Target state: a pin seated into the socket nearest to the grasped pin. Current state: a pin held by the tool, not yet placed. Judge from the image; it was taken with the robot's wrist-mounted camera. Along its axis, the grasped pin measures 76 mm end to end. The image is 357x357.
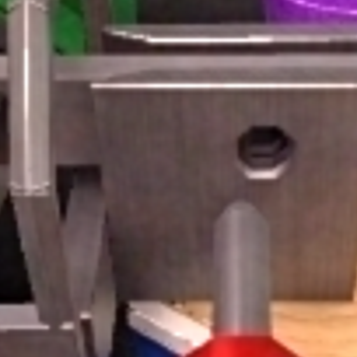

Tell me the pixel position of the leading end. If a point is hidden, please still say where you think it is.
(240, 211)

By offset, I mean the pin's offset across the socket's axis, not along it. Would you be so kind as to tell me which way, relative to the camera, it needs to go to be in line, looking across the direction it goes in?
Away from the camera

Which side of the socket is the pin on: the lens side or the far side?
the lens side

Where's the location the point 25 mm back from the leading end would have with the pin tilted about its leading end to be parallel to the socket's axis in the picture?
(241, 327)

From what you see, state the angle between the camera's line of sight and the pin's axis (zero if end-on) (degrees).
38.8 deg

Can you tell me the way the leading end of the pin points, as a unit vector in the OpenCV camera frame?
[0.03, -0.74, 0.67]

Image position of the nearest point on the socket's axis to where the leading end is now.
(267, 247)

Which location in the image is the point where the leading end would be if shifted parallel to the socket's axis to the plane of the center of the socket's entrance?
(240, 116)

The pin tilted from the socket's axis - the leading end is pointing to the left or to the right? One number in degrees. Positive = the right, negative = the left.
0.0

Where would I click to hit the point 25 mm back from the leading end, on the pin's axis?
(241, 328)

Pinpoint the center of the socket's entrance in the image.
(264, 152)
